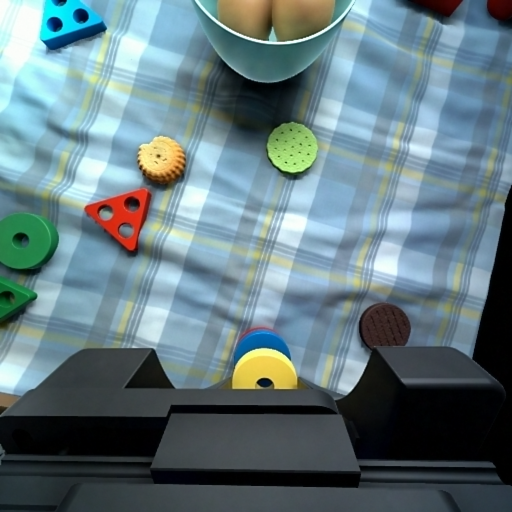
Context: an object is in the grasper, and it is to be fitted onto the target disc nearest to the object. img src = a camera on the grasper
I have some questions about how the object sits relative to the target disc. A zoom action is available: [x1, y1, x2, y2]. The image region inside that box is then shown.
[210, 290, 330, 410]
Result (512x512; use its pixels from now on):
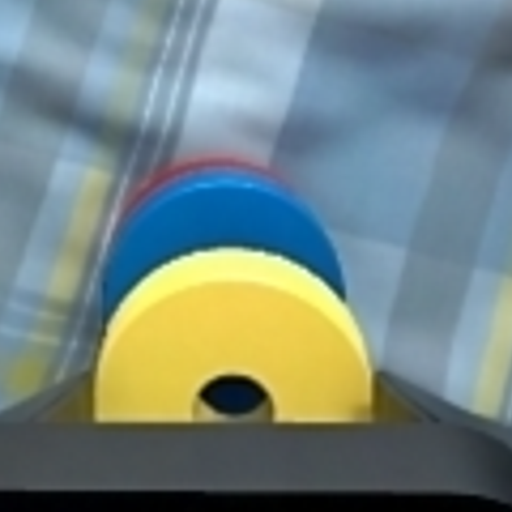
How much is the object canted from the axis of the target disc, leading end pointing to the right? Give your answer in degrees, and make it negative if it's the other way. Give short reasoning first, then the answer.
Leading end at (233, 378)
10 mm back along its center line: (233, 420)
If it were straight, that would be at (238, 414)
The difference has a component of 6.2 px to the left
At about 6.48 px/mm, that's 6.2 / 6.48 = 1.0 mm
Its rear end leans asin(1.0 / 10) = 6° that way, so its leading end points to the right
Answer: 6
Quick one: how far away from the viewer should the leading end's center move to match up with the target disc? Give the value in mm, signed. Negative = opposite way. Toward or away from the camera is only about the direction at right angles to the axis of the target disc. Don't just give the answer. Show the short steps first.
Leading end at (233, 378), target disc at (224, 305)
Gap along the axis ≈ 16.2 mm
Pushed straight on, it lands at (225, 329)
Its miss has a component of 24.0 px away from the viewer
Scale that way ≈ 5.49 px/mm
Offset = 24.0 / 5.49 = 4.4 mm
Answer: -4.4
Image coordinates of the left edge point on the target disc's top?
(102, 328)
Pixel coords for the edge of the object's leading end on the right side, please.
(368, 361)
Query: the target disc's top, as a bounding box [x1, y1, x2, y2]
[101, 181, 346, 430]
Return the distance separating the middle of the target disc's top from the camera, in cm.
18.6 cm
